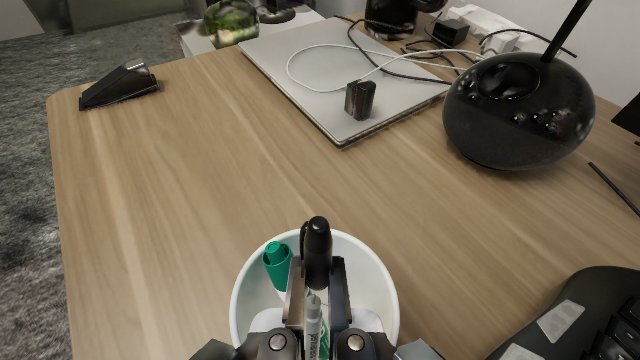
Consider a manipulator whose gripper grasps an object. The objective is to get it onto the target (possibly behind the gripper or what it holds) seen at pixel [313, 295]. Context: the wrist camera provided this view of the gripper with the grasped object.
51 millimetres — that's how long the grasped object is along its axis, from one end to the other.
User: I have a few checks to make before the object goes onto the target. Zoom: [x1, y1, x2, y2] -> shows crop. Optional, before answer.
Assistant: [260, 230, 360, 330]
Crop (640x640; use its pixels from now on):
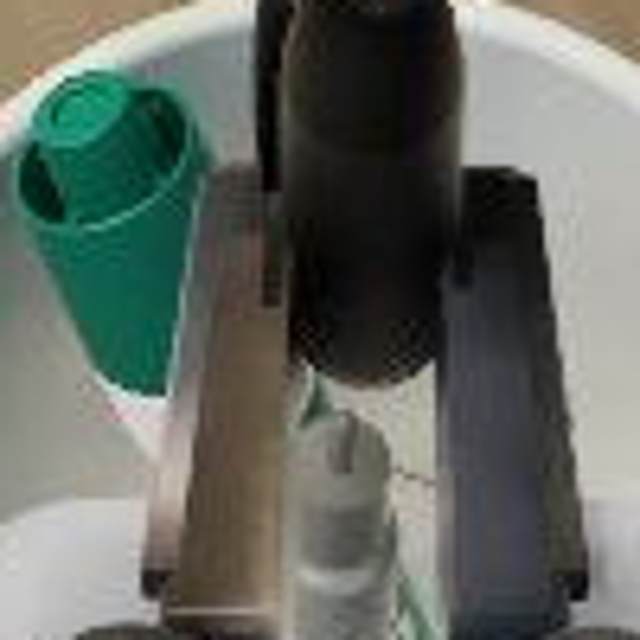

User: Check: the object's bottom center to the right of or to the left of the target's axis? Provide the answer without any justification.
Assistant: Right

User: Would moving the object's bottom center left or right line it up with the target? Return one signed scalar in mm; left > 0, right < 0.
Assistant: +2

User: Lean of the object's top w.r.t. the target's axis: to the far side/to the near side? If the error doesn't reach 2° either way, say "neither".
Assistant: neither

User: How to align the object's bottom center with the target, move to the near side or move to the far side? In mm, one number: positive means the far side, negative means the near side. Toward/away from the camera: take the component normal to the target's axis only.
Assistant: 0

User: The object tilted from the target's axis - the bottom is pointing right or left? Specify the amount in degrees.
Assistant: 1° right
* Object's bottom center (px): (368, 305)
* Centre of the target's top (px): (342, 419)
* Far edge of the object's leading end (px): (371, 225)
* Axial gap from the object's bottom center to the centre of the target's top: 26 mm
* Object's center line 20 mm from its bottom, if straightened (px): (374, 194)
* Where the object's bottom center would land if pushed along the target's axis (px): (363, 416)
